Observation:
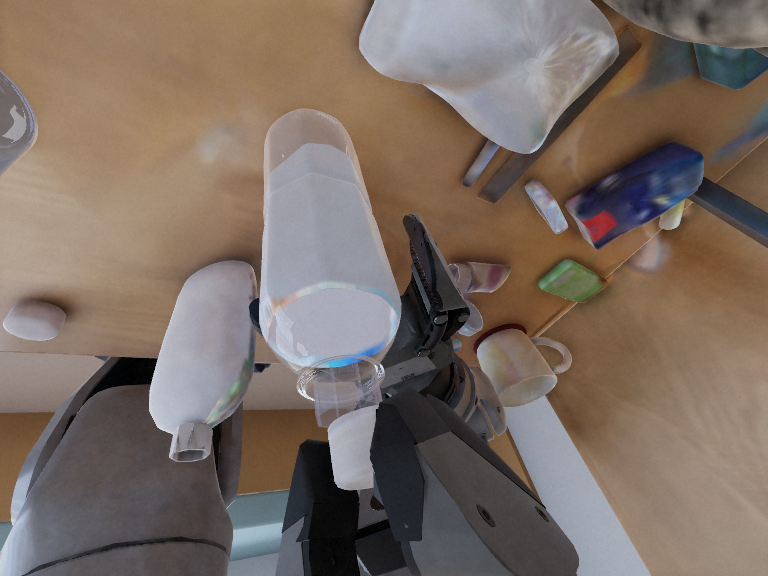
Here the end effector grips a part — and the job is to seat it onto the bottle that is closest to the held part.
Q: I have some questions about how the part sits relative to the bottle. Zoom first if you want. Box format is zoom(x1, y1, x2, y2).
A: zoom(280, 350, 460, 530)
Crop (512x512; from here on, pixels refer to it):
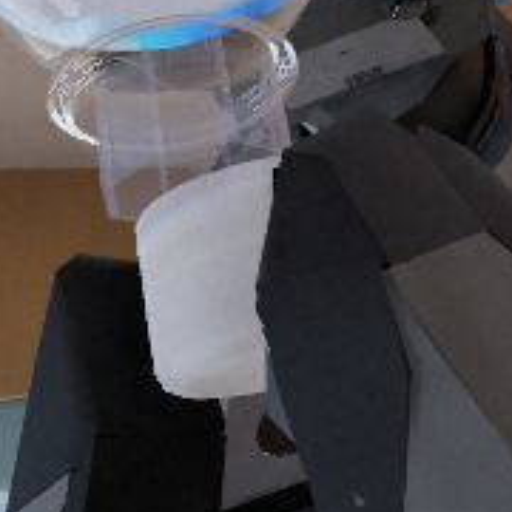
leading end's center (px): (261, 203)
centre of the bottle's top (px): (200, 184)
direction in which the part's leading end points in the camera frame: [-0.21, -0.76, 0.61]
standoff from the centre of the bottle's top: 3.8 mm
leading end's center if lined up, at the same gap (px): (204, 215)

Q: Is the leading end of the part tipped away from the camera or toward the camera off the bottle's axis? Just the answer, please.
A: toward

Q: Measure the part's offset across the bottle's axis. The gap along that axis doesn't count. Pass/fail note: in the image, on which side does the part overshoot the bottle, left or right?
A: Right

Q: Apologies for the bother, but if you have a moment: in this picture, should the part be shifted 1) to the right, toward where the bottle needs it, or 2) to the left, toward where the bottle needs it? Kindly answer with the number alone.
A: 2
